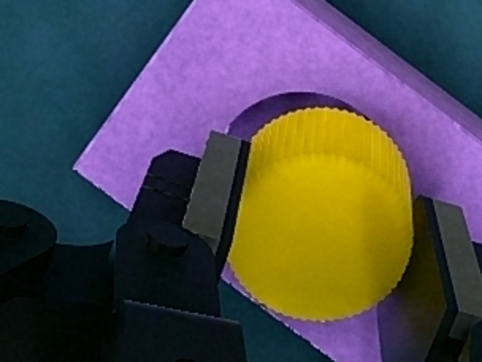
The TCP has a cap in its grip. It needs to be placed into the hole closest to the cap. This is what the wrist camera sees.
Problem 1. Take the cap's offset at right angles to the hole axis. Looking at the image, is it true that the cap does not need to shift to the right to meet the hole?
Yes
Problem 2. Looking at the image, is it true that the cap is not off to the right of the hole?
No
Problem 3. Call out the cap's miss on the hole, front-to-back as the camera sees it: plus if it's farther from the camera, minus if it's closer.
-1.6 mm
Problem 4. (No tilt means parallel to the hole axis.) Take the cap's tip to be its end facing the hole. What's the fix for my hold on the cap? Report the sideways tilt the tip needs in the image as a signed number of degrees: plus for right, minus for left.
6°
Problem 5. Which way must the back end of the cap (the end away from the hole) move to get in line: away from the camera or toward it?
Toward it
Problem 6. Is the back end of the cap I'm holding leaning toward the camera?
No.
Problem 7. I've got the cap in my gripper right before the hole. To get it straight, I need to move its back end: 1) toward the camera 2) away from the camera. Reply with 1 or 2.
1
